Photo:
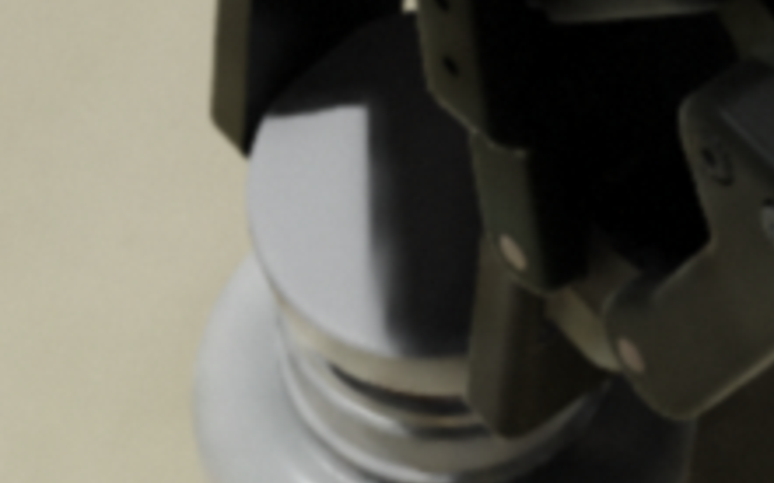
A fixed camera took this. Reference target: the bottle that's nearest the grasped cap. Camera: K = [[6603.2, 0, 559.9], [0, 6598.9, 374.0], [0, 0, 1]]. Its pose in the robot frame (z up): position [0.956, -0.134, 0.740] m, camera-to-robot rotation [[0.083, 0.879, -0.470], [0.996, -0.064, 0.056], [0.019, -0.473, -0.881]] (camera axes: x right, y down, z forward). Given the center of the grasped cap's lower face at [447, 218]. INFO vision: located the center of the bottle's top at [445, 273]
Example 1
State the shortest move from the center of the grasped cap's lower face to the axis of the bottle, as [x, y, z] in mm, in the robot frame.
[0.2, -0.2, 0.0]
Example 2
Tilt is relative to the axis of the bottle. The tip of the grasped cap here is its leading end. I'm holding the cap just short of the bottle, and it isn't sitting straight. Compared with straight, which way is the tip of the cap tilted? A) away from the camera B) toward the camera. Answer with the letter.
A
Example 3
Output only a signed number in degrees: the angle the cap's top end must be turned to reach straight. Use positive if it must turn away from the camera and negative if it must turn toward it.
8
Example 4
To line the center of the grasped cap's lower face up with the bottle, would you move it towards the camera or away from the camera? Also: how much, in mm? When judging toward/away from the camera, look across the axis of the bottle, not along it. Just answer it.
0 mm
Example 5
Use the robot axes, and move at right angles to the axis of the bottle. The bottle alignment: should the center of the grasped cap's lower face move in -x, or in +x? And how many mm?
0 mm
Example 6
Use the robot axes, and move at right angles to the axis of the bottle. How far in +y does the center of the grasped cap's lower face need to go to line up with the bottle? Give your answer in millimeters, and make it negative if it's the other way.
0
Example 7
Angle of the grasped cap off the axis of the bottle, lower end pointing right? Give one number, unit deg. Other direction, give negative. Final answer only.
9
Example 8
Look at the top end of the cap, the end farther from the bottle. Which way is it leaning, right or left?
Left
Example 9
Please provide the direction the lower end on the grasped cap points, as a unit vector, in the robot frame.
[-0.13, 0.16, -0.98]
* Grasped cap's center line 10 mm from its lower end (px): [433, 184]
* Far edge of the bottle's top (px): [446, 133]
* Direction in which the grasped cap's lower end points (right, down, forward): [0.13, 0.34, 0.93]
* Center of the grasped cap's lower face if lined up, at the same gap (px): [446, 220]
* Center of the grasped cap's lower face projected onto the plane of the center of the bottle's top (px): [447, 271]
